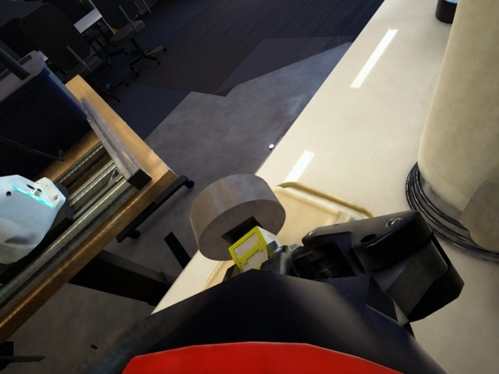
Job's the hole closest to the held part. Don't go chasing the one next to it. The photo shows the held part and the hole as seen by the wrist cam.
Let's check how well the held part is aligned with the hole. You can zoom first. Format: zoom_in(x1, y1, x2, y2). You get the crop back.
zoom_in(200, 160, 300, 260)
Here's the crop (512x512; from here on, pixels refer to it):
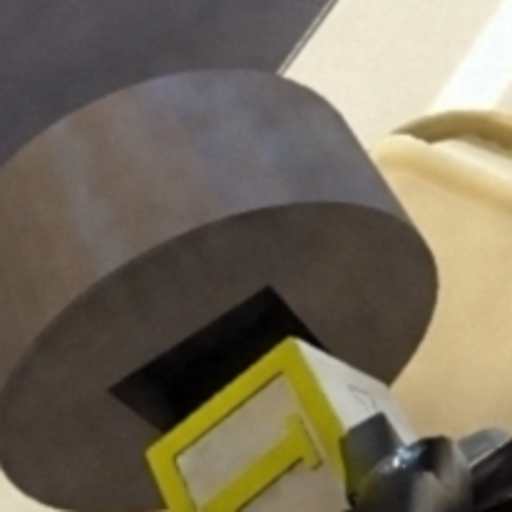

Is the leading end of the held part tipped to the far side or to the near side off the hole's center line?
Near side

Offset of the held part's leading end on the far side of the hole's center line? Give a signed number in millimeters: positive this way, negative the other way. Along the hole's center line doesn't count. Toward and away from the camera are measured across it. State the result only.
-10.5

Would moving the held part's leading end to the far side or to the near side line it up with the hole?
Far side

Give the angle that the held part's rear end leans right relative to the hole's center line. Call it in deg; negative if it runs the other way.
1.0

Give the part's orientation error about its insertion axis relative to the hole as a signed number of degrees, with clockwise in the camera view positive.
-10.9°

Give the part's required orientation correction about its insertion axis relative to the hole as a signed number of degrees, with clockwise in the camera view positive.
10.9°

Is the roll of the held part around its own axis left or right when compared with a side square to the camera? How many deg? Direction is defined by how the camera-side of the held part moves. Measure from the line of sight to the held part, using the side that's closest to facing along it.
Left, 21.2°
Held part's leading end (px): (270, 416)
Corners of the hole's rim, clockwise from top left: (105, 390), (269, 284), (339, 364), (194, 457)
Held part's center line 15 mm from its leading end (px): (313, 499)
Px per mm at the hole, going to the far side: 3.1
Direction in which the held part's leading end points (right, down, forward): [-0.41, -0.67, 0.62]
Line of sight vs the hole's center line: 58.9°
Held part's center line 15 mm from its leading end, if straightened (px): (310, 498)
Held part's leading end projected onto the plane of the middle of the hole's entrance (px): (232, 337)
